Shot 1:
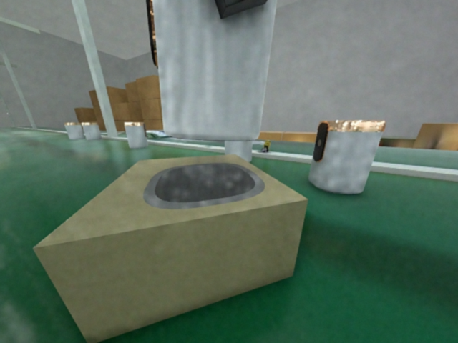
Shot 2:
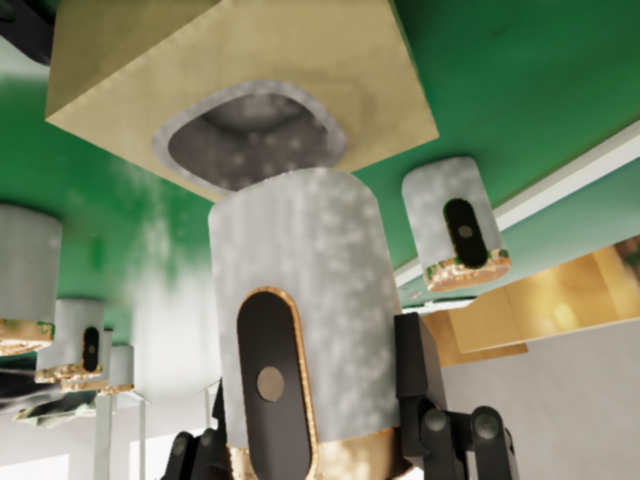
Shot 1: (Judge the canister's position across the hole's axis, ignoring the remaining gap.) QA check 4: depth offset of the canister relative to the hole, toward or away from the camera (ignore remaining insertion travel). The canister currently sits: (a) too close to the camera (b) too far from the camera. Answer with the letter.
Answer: b

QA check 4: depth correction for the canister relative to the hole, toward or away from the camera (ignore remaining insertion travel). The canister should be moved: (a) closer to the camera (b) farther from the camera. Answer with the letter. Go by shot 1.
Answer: a

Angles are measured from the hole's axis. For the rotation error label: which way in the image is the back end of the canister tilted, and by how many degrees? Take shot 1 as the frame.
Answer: Right, 3.5°

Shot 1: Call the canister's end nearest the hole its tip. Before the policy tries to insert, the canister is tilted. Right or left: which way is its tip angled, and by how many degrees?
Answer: Left, 3.5 degrees

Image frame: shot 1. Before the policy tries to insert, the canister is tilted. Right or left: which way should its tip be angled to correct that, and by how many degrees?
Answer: Right, 3.5 degrees

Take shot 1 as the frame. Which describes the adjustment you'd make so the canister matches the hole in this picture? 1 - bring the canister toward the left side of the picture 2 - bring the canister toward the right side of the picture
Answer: 1

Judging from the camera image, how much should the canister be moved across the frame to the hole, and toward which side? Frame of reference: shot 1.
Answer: 4.2 mm toward the left
